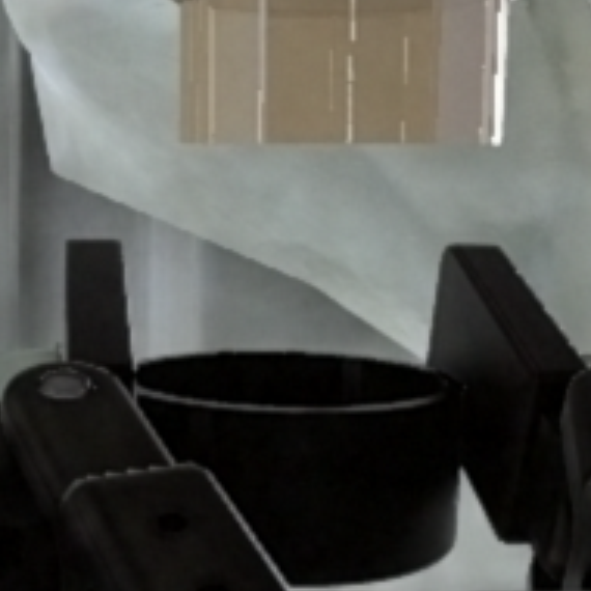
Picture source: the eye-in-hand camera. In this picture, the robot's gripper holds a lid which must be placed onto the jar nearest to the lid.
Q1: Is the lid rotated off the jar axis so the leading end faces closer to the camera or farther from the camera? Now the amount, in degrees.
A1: 0°

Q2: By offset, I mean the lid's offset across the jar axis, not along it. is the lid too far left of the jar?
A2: yes

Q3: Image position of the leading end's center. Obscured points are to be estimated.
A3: [284, 376]

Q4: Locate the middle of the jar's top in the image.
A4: [337, 145]

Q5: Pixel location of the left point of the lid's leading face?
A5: [109, 371]

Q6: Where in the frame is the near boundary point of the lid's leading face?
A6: [279, 411]

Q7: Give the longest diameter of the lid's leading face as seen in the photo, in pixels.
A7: 358 px

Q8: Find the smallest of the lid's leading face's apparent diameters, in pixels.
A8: 62 px

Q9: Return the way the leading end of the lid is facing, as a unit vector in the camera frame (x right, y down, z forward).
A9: [0.01, -0.98, -0.19]

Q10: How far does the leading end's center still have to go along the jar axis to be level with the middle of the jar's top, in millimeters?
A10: 28.2 mm

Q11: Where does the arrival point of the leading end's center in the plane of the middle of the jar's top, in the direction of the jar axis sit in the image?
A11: [292, 145]
